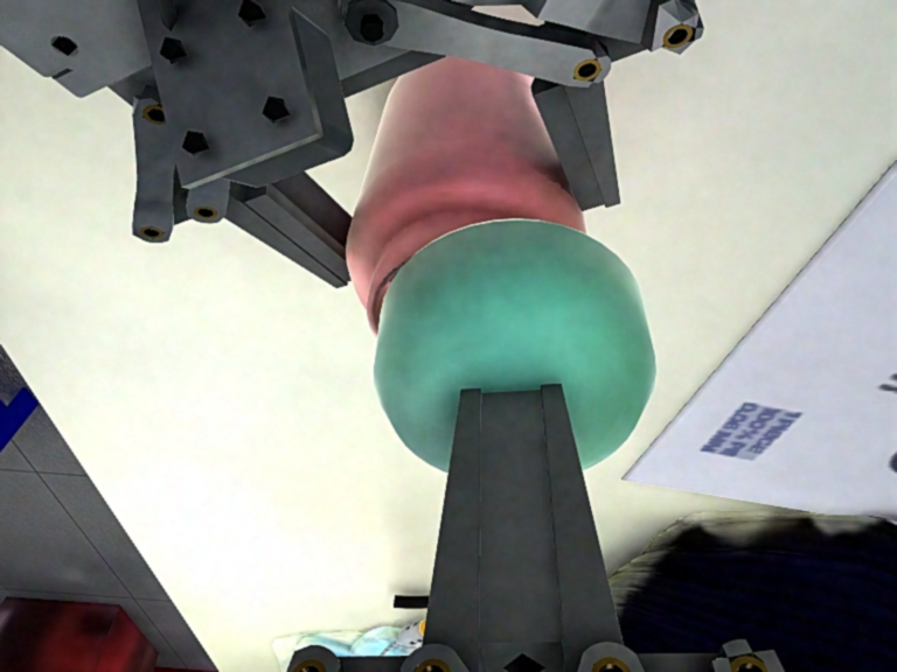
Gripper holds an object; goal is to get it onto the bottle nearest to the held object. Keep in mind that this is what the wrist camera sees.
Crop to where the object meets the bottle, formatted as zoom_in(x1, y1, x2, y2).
zoom_in(330, 60, 790, 520)
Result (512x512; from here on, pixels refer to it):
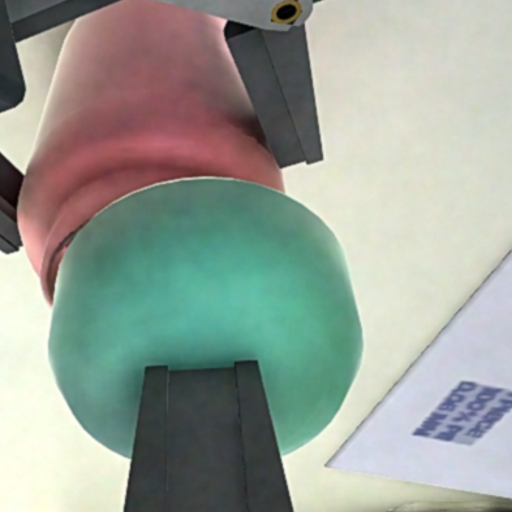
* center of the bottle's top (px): x=147, y=288
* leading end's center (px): x=199, y=291
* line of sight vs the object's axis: 41°
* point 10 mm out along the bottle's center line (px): x=145, y=315
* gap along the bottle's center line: 3.9 mm
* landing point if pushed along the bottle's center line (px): x=199, y=281
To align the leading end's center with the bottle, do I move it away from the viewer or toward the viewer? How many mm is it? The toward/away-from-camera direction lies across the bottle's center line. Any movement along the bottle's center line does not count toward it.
away, 3.0 mm
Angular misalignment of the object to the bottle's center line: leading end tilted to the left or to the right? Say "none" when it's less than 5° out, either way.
none
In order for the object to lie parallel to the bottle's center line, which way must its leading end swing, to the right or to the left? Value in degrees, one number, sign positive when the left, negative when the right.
-1
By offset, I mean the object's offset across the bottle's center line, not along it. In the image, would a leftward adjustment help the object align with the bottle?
Yes
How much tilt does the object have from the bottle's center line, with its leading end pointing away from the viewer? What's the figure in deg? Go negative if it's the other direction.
4
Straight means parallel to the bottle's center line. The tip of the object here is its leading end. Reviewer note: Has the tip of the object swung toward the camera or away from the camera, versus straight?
The tip has swung 4° away from the camera.
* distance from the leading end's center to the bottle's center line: 14.1 mm
